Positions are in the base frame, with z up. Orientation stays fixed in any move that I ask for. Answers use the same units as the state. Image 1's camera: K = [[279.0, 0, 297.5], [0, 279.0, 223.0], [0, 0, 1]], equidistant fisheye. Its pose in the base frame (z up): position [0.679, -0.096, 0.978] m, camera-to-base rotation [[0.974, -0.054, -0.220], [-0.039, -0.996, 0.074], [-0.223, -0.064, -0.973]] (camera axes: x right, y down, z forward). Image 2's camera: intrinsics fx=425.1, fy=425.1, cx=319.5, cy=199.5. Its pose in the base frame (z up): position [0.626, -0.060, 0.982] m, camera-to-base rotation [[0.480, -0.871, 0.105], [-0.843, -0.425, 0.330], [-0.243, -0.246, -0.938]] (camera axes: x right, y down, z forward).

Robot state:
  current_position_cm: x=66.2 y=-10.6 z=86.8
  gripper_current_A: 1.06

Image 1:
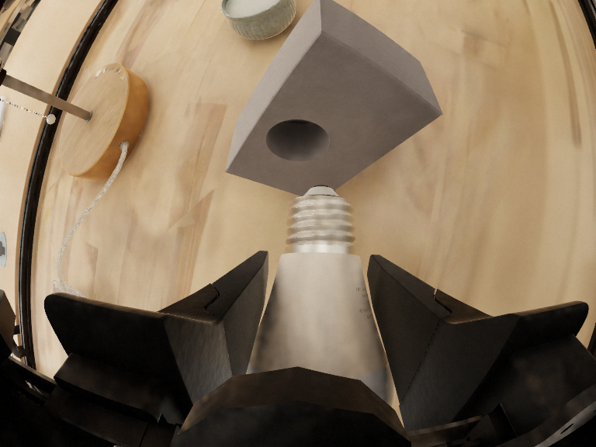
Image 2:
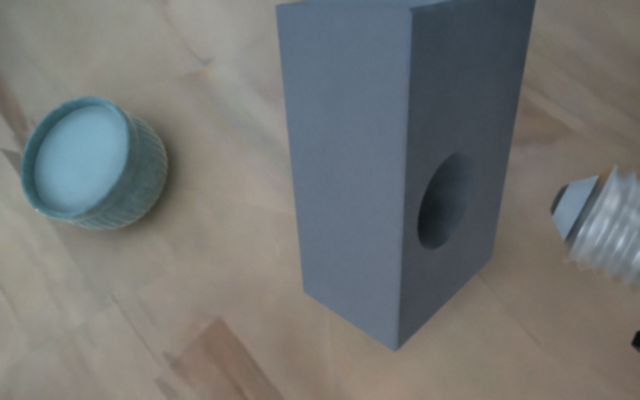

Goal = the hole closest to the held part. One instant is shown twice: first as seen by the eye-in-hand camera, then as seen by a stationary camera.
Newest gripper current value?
1.06 A
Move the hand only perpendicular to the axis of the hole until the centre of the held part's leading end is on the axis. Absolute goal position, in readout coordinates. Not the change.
x=65.2 y=-10.5 z=86.9
